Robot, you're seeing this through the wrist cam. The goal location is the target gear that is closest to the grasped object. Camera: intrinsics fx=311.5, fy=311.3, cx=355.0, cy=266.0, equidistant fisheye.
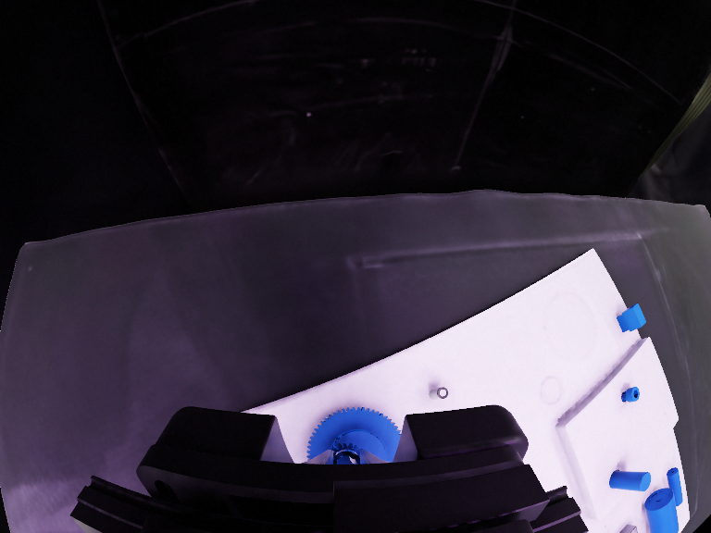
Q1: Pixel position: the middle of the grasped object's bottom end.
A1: [346, 460]

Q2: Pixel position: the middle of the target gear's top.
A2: [358, 457]

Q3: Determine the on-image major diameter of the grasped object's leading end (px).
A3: 39 px

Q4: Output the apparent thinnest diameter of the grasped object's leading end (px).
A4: 36 px

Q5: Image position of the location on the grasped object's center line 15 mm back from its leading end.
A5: [346, 463]

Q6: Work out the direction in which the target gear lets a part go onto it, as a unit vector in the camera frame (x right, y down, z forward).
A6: [-0.06, 0.44, 0.90]

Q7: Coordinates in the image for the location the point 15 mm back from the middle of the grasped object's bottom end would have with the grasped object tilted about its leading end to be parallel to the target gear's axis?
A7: [347, 465]

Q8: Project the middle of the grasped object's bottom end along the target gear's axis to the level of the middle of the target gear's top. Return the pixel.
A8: [345, 458]

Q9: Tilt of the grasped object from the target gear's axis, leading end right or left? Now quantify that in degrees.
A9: right, 1°
